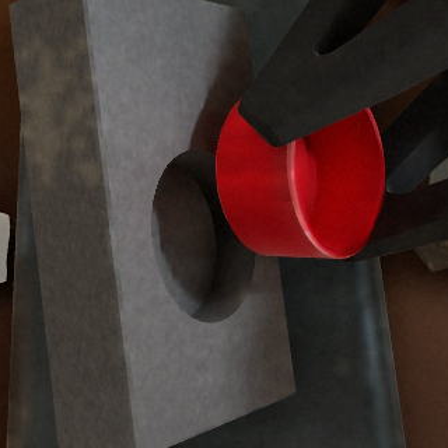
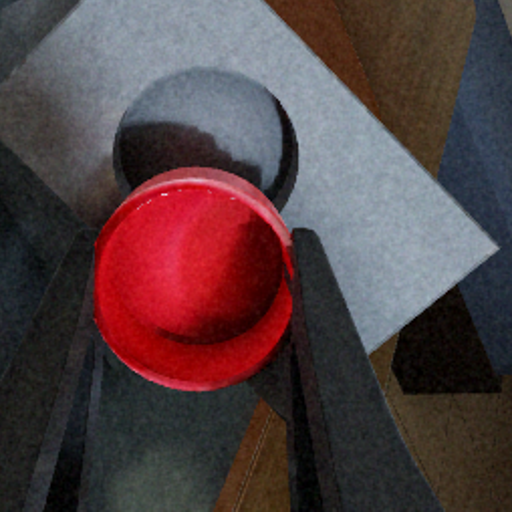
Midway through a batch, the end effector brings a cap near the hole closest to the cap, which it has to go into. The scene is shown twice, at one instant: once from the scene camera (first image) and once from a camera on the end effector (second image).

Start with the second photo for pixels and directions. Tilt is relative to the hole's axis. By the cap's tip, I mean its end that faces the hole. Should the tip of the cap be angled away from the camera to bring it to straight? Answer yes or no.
no
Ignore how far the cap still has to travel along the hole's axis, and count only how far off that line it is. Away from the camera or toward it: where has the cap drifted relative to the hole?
Away from it
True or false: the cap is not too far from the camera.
False
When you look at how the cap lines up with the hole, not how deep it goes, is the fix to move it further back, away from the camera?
No
